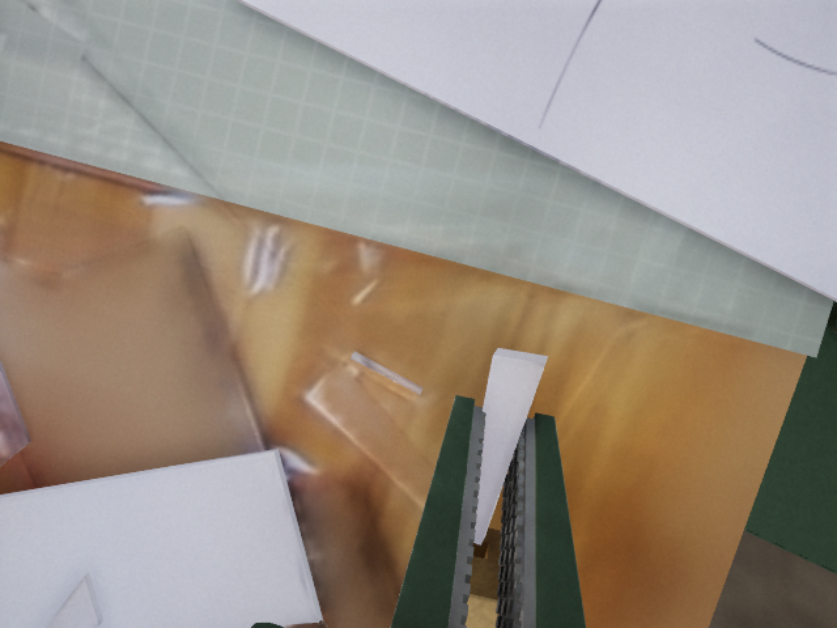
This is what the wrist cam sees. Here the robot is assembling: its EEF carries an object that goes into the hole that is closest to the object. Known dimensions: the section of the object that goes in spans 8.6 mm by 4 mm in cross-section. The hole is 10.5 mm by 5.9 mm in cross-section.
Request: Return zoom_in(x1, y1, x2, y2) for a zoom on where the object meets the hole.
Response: zoom_in(370, 400, 540, 570)
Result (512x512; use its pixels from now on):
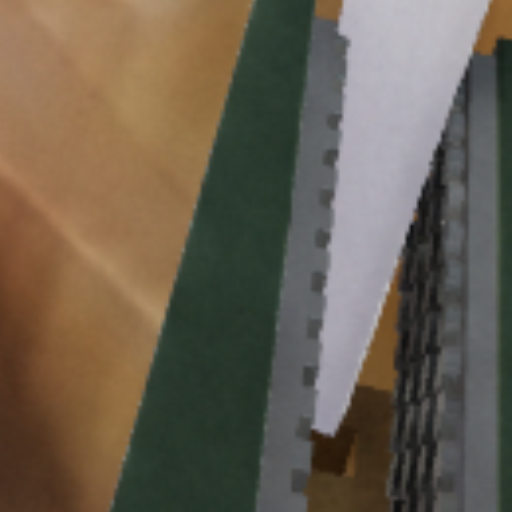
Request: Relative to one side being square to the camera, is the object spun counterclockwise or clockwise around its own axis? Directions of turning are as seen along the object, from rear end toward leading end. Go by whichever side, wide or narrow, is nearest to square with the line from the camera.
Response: clockwise
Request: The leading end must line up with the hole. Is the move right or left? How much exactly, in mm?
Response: left, 0.1 mm
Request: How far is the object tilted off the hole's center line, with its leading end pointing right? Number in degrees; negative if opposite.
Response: +1
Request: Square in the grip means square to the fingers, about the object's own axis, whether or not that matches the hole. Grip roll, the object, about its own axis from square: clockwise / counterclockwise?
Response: clockwise
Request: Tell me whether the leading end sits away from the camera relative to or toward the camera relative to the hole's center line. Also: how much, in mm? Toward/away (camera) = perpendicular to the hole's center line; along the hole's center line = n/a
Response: away, 2.5 mm
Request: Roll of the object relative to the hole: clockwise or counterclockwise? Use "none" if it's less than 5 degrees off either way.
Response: clockwise
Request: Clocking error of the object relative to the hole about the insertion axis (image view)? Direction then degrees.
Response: CW 14 deg
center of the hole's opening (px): (296, 439)
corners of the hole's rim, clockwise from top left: (239, 401), (357, 428), (354, 478), (232, 450)
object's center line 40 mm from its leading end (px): (403, 31)
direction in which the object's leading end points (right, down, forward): [-0.16, 0.88, 0.44]
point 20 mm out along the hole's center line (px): (347, 259)
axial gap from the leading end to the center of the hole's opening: 0.8 mm
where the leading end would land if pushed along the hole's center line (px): (302, 419)
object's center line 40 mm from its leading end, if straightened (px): (412, 34)
